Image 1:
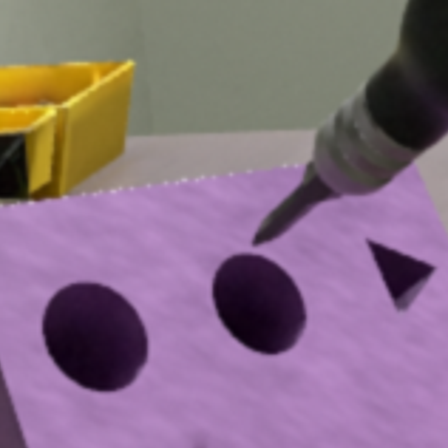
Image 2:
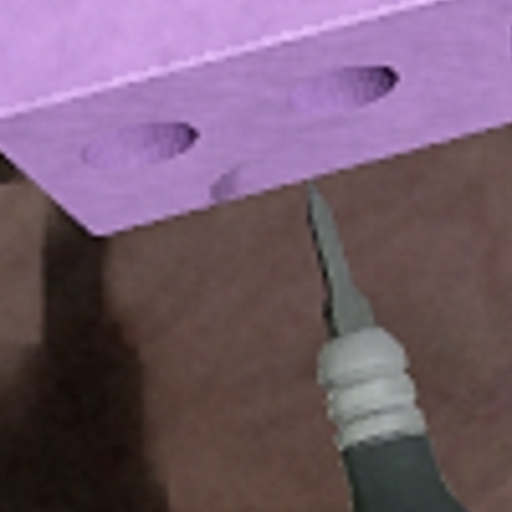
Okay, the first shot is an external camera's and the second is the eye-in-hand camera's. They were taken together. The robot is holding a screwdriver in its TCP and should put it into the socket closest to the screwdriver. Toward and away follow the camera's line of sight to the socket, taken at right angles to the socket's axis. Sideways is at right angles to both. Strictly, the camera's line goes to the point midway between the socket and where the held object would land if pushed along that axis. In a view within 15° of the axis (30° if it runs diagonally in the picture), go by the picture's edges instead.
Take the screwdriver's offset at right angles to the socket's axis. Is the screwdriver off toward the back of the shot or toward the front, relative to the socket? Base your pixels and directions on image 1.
Toward the front

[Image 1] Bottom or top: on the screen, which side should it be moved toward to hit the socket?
bottom

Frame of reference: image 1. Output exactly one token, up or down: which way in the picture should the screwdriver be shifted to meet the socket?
down
